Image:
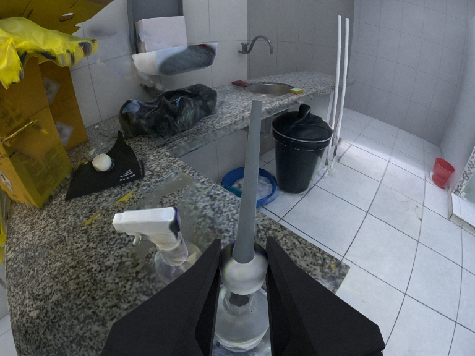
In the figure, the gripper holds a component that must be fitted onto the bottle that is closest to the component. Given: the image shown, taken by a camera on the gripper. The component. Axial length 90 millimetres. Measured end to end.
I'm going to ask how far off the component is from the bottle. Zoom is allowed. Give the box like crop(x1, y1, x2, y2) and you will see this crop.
crop(160, 166, 350, 356)
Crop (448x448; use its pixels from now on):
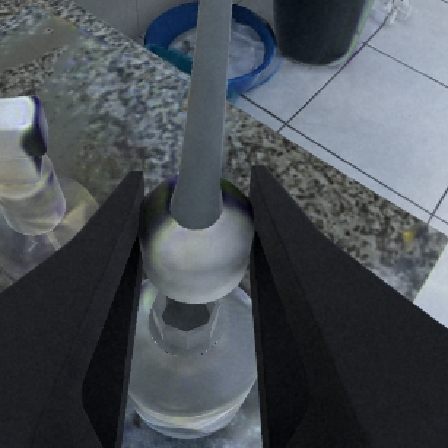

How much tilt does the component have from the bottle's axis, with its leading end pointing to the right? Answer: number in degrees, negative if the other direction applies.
0

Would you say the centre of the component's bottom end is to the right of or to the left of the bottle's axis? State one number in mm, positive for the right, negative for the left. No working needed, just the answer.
2.5

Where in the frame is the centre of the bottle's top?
(185, 305)

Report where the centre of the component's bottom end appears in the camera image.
(195, 255)

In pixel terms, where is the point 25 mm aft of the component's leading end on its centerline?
(196, 202)

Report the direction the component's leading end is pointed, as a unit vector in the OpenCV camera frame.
[0.01, 0.78, 0.62]

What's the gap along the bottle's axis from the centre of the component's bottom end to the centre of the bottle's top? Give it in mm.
34.7 mm

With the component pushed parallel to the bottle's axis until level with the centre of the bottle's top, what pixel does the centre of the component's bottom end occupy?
(194, 305)

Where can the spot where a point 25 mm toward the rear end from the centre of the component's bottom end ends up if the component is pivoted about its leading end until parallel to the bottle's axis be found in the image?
(196, 201)
